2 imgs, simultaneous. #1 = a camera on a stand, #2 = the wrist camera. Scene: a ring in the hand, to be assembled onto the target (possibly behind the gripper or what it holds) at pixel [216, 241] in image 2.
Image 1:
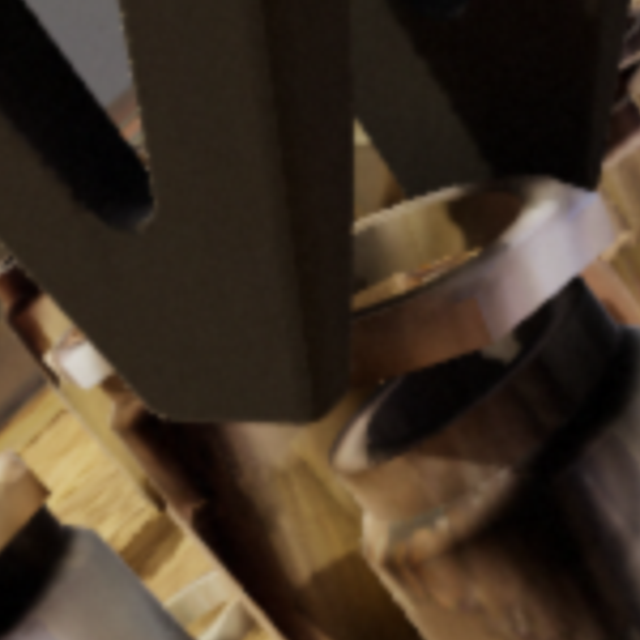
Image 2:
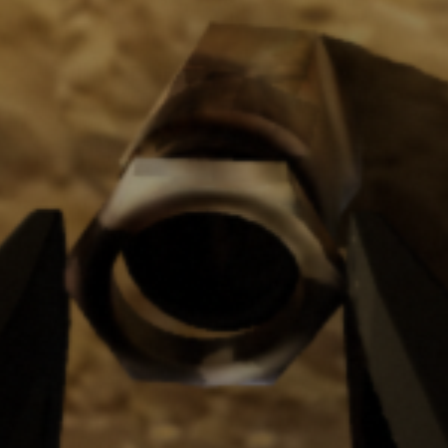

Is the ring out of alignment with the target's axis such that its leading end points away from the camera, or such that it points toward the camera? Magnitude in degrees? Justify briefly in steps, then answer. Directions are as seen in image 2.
If it were straight, the ring would be seen about 27° from end-on
It's seen about 38° from end-on
Its rear end leans 38 - 27 = 11° away from the camera, so its leading end points toward the camera
=> Toward, 11 degrees
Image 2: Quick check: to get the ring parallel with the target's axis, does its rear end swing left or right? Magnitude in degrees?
Left, 11 degrees
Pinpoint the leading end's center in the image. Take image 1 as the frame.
(408, 310)
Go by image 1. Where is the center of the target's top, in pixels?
(454, 370)
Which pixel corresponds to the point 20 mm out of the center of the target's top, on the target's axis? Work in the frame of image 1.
(274, 131)
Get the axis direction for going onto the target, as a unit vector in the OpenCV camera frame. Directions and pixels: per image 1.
[0.59, 0.75, 0.29]
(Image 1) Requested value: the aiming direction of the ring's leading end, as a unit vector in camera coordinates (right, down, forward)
[0.37, 0.86, 0.36]
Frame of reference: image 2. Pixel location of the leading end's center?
(206, 265)
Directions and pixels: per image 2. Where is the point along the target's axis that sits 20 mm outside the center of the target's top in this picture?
(185, 336)
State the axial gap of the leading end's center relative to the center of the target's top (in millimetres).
5.3 mm
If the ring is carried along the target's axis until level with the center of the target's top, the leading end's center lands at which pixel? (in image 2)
(214, 243)
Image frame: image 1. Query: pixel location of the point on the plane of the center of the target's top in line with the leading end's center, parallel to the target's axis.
(454, 372)
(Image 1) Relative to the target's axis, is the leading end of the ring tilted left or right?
Left
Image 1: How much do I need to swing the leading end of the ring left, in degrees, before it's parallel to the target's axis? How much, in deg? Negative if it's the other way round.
-14
